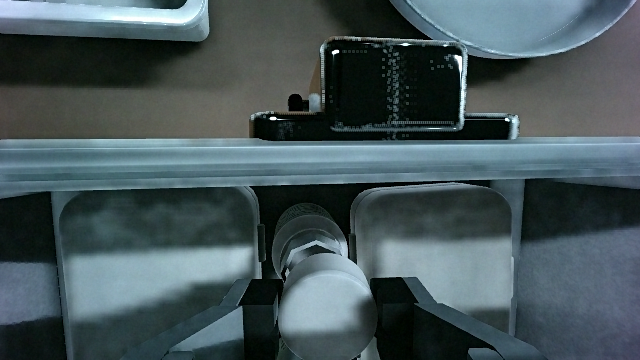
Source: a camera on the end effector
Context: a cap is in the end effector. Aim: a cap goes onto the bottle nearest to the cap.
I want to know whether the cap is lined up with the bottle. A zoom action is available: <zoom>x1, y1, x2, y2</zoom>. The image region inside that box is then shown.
<zoom>240, 190, 410, 360</zoom>
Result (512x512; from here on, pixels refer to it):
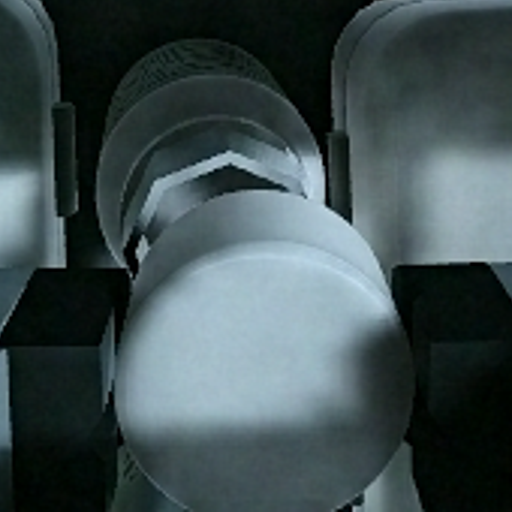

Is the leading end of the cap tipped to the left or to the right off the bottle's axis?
Right

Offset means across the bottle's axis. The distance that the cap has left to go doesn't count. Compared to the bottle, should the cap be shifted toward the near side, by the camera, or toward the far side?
Toward the near side, 6.0 mm.

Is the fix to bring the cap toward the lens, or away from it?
Toward the lens, 6.0 mm.

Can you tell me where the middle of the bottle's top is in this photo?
(226, 251)

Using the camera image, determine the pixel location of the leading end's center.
(259, 313)

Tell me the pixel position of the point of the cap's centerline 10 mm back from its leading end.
(263, 367)

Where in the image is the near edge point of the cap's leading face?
(228, 192)

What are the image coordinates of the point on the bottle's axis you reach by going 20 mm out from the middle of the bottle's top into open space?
(248, 347)

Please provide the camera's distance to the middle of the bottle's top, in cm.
9.8 cm

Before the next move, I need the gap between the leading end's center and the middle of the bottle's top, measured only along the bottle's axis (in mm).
4.7 mm

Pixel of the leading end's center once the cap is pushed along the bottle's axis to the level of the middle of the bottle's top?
(253, 292)

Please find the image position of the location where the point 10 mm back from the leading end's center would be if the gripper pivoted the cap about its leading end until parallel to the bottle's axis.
(273, 365)
